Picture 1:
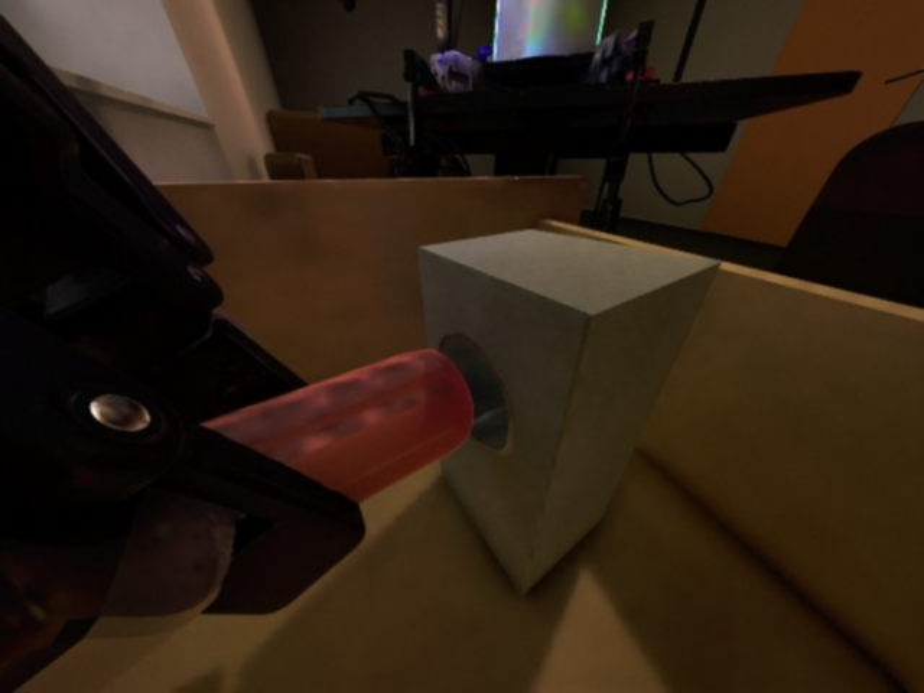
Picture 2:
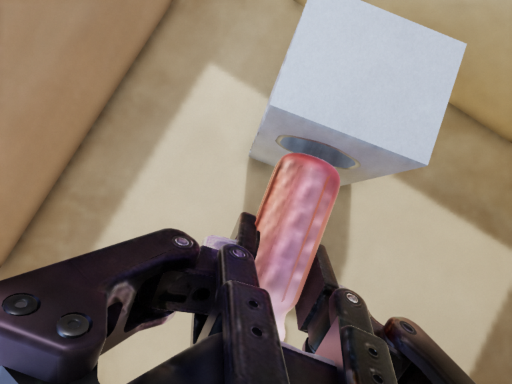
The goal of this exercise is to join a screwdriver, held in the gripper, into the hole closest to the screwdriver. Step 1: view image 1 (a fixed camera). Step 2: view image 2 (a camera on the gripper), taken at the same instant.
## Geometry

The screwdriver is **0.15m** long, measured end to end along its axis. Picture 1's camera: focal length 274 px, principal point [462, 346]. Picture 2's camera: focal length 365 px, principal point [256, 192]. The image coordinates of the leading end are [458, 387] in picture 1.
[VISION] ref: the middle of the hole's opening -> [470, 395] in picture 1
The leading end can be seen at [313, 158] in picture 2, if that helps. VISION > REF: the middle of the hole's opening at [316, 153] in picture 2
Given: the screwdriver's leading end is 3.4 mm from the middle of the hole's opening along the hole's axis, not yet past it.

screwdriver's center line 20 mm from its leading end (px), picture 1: [390, 417]
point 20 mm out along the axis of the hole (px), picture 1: [407, 424]
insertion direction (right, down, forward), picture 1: [0.84, -0.31, 0.45]
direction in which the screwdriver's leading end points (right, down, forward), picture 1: [0.84, -0.31, 0.43]
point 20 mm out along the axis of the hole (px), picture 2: [301, 196]
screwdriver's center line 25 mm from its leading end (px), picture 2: [293, 213]
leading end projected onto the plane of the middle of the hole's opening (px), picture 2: [316, 151]
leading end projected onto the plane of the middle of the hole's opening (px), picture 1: [468, 383]
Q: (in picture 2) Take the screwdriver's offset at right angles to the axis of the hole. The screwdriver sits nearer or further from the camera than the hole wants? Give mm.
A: Nearer, 3.9 mm.
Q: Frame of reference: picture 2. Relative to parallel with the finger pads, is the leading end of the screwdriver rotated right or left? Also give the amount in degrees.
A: 1° left
